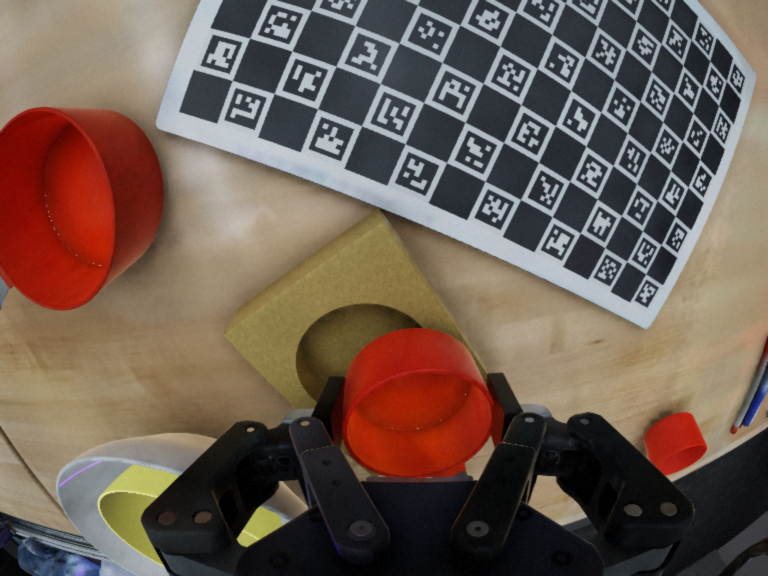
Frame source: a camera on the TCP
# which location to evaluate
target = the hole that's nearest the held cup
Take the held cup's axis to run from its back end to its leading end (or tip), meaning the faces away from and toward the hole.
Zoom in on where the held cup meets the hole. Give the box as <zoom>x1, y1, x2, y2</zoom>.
<zoom>240, 210, 560, 530</zoom>
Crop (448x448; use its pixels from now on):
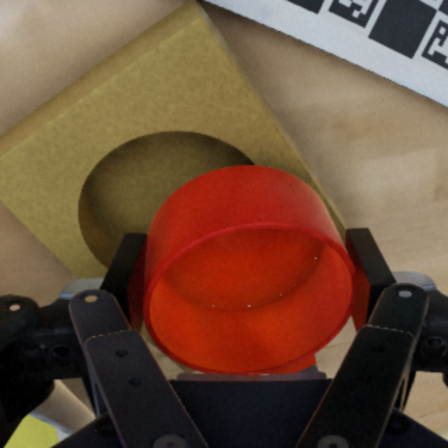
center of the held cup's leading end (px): (239, 241)
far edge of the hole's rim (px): (187, 289)
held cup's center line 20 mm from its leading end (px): (247, 280)
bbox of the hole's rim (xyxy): [77, 131, 271, 289]
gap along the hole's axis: 2.0 mm
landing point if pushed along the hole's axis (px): (238, 237)

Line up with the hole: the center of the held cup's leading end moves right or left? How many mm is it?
19.8 mm left

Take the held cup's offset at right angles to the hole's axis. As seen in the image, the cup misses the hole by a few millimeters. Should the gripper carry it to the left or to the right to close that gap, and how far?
To the left, 19.8 mm

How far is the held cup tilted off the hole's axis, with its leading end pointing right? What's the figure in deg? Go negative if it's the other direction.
0

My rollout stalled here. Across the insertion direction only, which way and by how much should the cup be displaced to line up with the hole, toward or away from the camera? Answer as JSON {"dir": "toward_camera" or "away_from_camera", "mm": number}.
{"dir": "toward_camera", "mm": 11.3}
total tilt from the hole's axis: 0°
